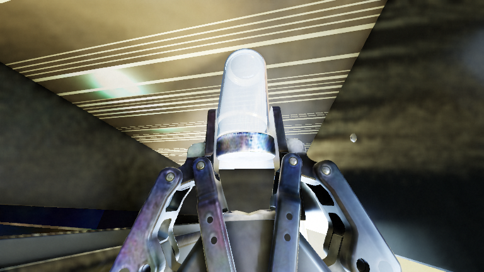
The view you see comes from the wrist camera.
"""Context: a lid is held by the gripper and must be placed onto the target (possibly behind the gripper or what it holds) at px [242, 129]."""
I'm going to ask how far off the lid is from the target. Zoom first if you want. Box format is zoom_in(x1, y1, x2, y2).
zoom_in(210, 70, 330, 190)
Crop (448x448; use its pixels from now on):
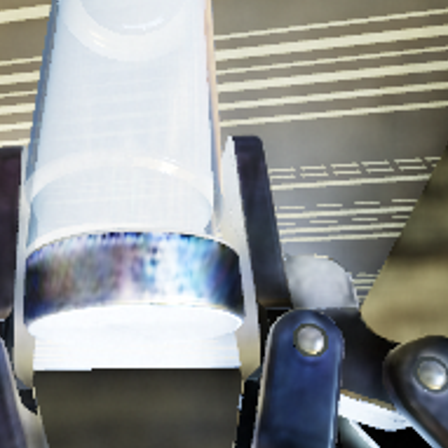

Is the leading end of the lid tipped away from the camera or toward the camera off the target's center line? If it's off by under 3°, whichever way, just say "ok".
toward

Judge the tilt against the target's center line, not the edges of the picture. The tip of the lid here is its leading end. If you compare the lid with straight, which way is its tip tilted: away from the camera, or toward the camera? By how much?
Toward the camera, 10 degrees

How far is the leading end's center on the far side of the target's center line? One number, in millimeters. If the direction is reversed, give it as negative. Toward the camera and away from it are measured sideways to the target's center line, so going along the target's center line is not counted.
+2.7

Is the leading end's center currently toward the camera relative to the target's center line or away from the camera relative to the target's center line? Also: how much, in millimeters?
2.7 mm away

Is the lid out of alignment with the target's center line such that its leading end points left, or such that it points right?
left

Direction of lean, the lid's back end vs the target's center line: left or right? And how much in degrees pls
4° right

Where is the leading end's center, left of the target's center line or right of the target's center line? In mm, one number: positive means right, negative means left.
+2.5

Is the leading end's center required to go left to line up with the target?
yes

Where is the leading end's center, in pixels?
[131, 264]

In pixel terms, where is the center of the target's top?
[121, 222]

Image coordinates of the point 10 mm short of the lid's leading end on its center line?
[133, 311]

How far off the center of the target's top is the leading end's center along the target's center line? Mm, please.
8.7 mm

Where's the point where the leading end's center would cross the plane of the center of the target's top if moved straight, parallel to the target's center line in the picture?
[132, 229]

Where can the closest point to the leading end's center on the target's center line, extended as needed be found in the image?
[119, 258]

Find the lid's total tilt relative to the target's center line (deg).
11
